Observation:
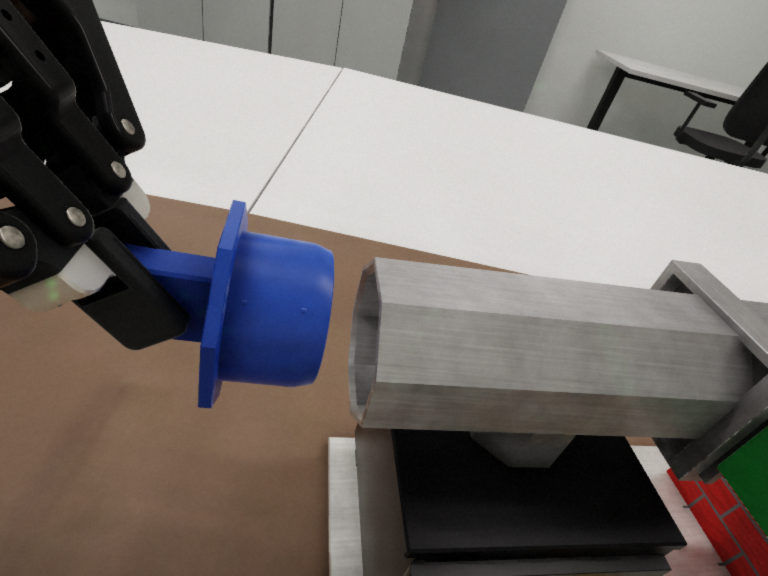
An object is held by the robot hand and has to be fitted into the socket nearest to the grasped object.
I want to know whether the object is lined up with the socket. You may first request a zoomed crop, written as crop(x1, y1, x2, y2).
crop(140, 70, 540, 470)
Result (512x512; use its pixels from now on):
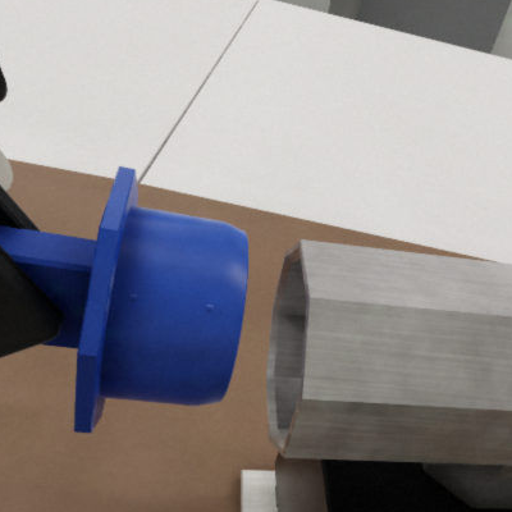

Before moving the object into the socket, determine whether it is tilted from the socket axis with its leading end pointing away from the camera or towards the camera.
away

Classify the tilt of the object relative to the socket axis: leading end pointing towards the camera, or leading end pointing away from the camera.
away

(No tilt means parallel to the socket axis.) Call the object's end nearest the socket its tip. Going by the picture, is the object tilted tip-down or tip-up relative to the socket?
tip-down

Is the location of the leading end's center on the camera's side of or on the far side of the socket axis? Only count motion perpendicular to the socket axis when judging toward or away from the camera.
camera's side

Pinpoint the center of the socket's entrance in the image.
[283, 345]

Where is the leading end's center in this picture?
[231, 315]

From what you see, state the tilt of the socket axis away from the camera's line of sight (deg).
80°

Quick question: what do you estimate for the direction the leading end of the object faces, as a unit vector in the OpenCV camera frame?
[0.96, 0.15, 0.25]

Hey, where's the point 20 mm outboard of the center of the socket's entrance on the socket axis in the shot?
[213, 340]

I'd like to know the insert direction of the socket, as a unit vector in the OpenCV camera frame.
[0.97, 0.10, 0.21]

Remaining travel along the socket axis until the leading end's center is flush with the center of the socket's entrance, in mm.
16.5 mm

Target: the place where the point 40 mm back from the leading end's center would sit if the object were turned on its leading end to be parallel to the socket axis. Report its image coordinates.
[72, 301]

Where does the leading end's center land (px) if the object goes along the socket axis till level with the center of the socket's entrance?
[291, 320]

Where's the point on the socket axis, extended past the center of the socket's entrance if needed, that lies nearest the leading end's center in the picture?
[226, 341]
